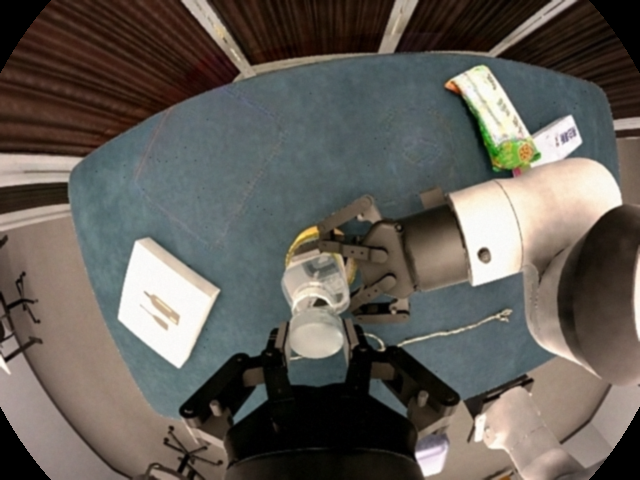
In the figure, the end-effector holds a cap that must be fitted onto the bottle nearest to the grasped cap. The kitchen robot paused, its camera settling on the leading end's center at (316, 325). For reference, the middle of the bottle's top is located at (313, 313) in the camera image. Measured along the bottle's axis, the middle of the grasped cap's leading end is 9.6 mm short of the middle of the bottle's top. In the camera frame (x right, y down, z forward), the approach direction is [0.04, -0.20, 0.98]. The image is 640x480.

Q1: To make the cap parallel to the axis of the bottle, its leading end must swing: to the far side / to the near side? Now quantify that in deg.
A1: far side, 13.6°

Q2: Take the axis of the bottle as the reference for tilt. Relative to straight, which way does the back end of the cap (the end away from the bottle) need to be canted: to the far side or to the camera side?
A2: Camera side

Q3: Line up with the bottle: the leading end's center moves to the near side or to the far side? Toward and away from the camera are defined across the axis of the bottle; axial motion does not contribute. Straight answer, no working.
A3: near side

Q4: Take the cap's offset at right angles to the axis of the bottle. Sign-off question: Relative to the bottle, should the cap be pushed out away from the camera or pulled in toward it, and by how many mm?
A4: In toward the camera, 5 mm

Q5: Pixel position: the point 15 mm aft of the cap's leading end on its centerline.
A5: (316, 339)

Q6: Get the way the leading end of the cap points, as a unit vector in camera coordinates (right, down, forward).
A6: [-0.05, -0.44, 0.90]

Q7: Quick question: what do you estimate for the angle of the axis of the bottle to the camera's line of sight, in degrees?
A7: 29.0°

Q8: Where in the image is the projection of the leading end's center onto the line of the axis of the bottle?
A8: (312, 319)

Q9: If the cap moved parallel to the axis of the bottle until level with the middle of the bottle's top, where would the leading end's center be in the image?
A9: (316, 319)
